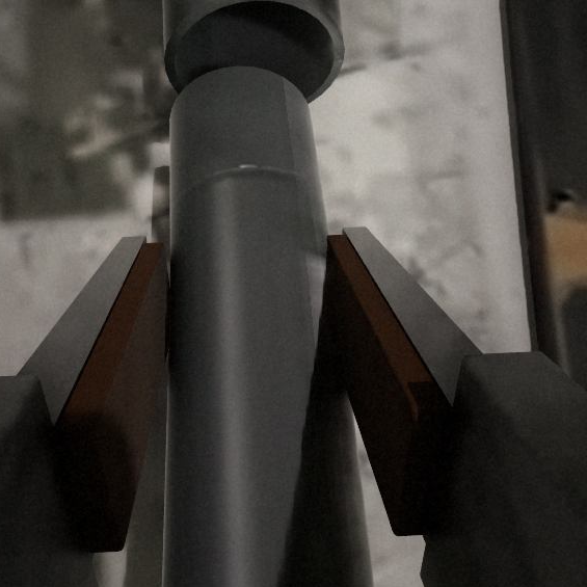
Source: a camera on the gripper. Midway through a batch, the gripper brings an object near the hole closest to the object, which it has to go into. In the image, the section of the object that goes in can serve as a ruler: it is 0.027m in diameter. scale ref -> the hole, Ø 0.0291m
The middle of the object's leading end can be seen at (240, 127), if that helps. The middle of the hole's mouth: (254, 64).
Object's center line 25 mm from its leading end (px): (245, 237)
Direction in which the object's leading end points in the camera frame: [-0.04, -0.91, 0.40]
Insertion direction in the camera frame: [-0.06, -0.98, 0.18]
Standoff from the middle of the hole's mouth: 9.4 mm
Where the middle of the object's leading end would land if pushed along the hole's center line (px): (238, 84)
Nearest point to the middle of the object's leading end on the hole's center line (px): (257, 110)

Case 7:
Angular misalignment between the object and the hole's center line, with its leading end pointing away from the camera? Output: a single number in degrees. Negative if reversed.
14

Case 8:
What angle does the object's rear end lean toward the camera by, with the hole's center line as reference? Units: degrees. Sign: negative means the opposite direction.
14

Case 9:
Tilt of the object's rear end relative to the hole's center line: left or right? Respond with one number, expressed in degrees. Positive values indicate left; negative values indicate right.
1

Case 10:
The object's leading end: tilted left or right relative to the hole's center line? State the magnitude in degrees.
1° right

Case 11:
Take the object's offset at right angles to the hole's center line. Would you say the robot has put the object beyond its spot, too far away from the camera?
Yes
